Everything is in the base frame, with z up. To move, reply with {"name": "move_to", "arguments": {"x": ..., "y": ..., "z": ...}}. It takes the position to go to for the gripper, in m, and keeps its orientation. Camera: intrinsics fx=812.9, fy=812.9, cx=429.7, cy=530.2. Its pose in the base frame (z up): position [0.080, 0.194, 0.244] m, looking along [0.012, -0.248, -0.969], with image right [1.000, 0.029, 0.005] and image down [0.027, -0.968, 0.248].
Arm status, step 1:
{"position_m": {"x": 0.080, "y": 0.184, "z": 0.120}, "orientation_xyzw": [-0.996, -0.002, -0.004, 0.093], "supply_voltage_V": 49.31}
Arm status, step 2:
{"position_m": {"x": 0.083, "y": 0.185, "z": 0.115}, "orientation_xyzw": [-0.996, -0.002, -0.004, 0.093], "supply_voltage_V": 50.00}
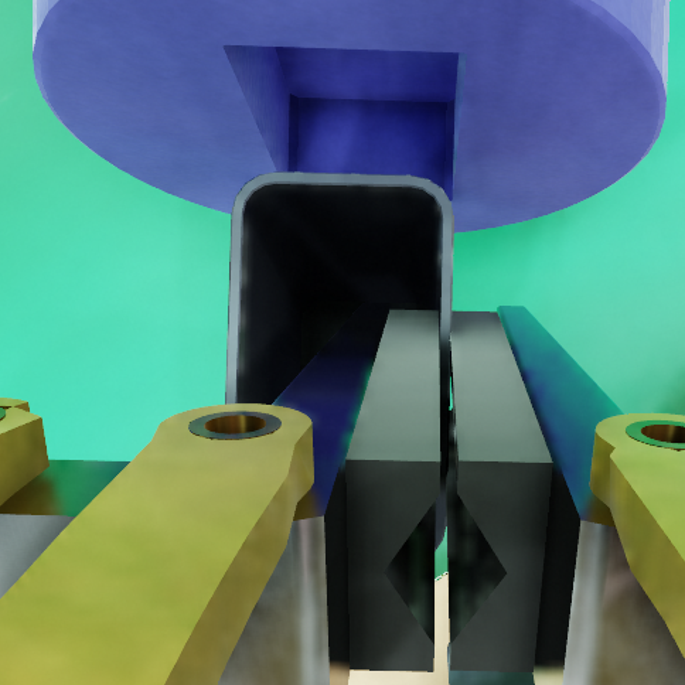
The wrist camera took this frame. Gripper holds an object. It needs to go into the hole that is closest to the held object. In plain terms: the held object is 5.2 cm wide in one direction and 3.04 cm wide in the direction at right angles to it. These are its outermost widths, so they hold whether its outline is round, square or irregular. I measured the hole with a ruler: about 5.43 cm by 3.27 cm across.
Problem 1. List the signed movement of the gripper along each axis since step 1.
{"x": 0.003, "y": 0.001, "z": -0.005}

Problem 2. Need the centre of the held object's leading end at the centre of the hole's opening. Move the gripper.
{"name": "move_to", "arguments": {"x": 0.083, "y": 0.202, "z": 0.112}}

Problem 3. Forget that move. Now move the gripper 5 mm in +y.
{"name": "move_to", "arguments": {"x": 0.083, "y": 0.190, "z": 0.115}}
